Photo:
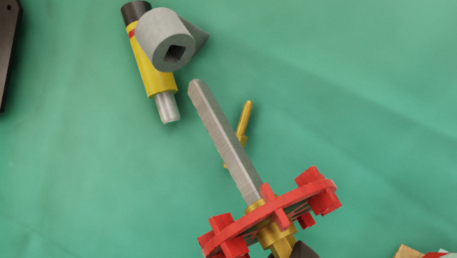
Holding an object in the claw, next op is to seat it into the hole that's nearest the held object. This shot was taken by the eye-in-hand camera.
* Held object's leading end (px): (194, 82)
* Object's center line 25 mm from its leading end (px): (213, 118)
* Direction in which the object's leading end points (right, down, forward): [-0.46, -0.84, 0.29]
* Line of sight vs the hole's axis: 52°
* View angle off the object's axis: 53°
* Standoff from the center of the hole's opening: 20.4 mm
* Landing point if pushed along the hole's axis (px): (175, 56)
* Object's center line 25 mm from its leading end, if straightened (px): (218, 117)
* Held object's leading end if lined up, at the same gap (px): (193, 81)
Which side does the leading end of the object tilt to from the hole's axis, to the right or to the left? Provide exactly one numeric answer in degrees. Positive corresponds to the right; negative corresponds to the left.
5
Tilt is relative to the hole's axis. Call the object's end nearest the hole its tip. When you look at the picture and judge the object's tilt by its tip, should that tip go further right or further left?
The tip should go further left.
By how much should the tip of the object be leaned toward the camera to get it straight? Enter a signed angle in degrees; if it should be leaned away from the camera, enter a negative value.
4°
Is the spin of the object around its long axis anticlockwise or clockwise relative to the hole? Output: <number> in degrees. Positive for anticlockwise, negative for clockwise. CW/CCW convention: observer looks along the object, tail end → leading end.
-3
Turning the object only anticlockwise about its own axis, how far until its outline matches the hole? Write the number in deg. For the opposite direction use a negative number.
3
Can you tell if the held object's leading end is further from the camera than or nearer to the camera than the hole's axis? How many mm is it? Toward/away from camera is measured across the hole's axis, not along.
1.8 mm further
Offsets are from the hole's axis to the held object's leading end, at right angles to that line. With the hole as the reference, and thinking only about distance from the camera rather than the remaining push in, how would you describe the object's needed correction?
Closer to the camera
